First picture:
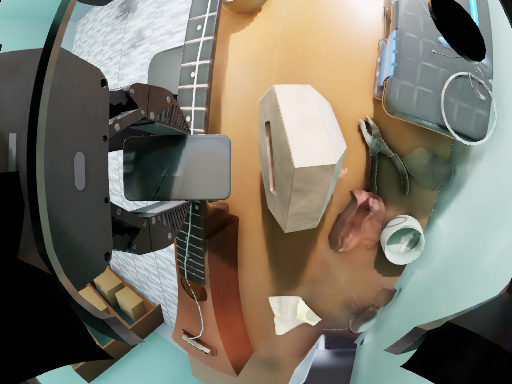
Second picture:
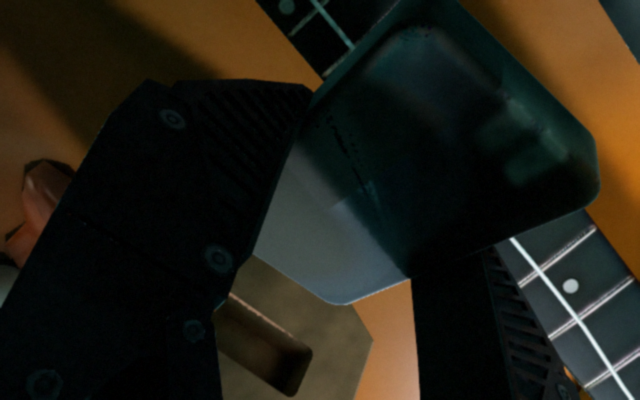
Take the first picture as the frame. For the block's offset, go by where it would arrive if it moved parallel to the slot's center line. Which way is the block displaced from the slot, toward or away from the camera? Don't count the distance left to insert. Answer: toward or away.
away
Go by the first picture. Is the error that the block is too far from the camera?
Yes
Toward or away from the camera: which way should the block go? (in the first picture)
Toward the camera
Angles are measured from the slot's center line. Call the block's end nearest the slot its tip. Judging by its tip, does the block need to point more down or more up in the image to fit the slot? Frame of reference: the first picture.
up
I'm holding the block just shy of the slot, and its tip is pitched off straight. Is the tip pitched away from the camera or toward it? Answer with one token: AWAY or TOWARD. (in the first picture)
AWAY
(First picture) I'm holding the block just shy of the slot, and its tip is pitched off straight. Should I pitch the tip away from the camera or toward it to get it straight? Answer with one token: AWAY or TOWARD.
TOWARD
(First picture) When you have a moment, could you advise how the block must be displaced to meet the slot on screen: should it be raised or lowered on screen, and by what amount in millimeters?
Raised, 5 mm
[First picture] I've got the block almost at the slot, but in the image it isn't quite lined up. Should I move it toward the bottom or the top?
top
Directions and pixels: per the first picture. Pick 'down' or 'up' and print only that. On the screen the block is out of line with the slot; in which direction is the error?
down
